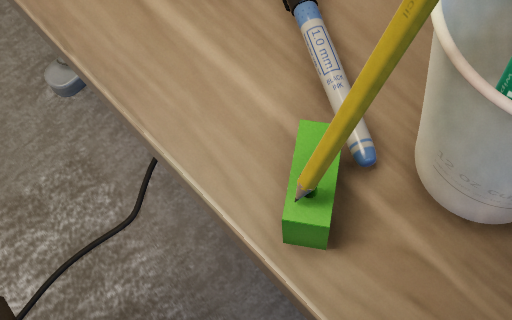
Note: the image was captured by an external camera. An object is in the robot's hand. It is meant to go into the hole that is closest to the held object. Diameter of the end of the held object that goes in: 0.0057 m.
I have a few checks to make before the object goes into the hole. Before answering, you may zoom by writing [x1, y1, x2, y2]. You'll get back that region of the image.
[240, 150, 340, 250]
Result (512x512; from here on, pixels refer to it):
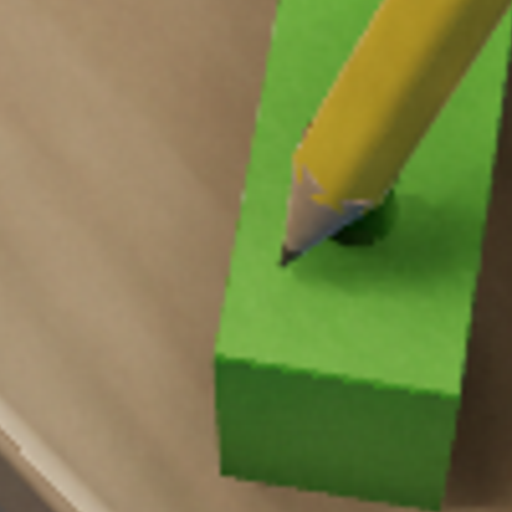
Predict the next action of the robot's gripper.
Tilt the object's tail end 16° left and 7° toward the camera, pivoting on its leading end. Shift the object 5.4 mm right and 5.1 mm away from the camera. Then guide it straight in.
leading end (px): (282, 265)
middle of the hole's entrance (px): (356, 208)
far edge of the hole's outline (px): (357, 169)
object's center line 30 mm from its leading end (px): (406, 66)
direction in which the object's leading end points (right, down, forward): [-0.22, 0.50, 0.84]
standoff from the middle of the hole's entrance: 0.9 mm
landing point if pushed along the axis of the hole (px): (282, 269)
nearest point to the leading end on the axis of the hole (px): (356, 204)
